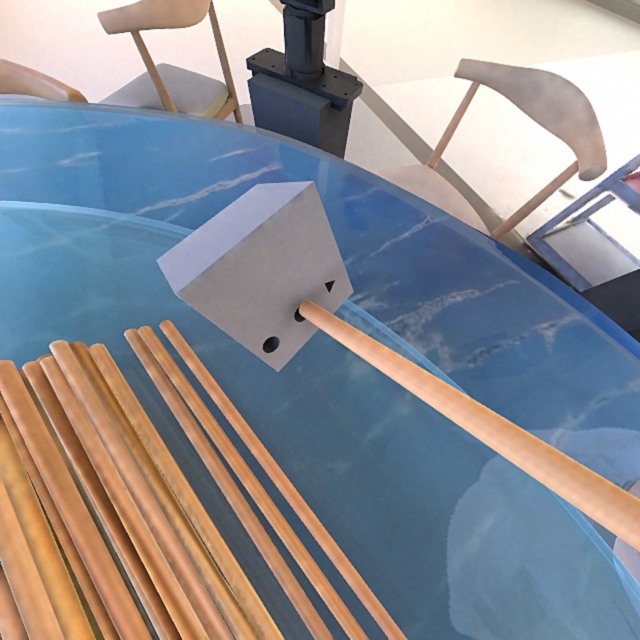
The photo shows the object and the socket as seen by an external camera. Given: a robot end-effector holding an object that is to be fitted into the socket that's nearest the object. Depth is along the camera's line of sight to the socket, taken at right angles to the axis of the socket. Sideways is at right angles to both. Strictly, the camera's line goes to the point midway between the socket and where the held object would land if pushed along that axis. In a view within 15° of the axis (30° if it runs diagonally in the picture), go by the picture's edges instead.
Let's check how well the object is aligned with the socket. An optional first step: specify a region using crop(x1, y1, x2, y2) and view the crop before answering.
crop(270, 260, 370, 360)
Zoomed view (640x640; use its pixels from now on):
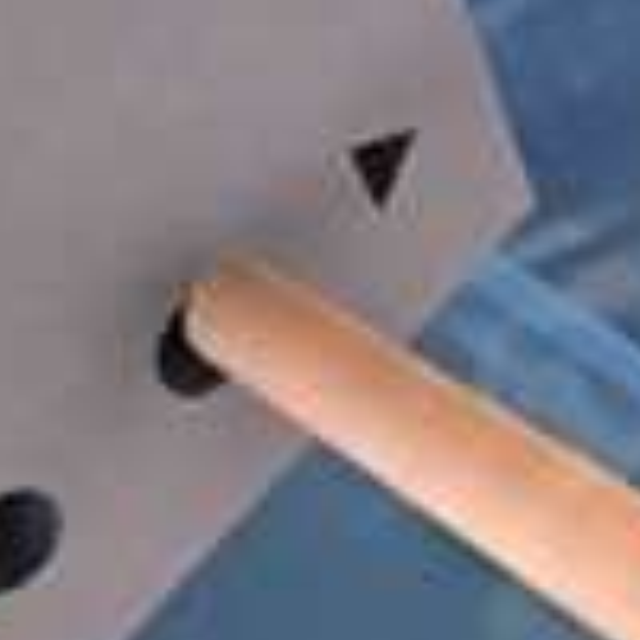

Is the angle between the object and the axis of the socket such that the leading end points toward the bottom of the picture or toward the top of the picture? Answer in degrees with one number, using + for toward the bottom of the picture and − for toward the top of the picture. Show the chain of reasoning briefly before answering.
Leading end at (226, 305)
30 mm back along its center line: (571, 529)
If it were straight, that would be at (575, 522)
The difference has a component of 8.0 px toward the bottom of the picture
At about 19.45 px/mm, that's 8.0 / 19.45 = 0.4 mm
Its back end leans asin(0.4 / 30) = 1° that way, so its leading end points toward the top of the picture
Final answer: -1

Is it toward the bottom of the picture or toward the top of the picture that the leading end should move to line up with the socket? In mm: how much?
3.0 mm down

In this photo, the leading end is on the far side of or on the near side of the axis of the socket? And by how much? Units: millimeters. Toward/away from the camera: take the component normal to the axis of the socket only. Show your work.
Leading end at (226, 305), socket at (204, 344)
Gap along the axis ≈ 2.7 mm
Pushed straight in, it lands at (202, 290)
Its miss has a component of 30.7 px to the near side
Scale that way ≈ 10.57 px/mm
Offset = 30.7 / 10.57 = 2.9 mm
Final answer: 2.9 mm to the near side

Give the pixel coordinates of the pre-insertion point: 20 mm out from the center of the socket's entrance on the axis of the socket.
(401, 476)

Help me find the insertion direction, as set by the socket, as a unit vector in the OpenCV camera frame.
[-0.64, -0.41, 0.65]

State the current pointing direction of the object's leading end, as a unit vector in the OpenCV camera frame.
[-0.64, -0.42, 0.64]
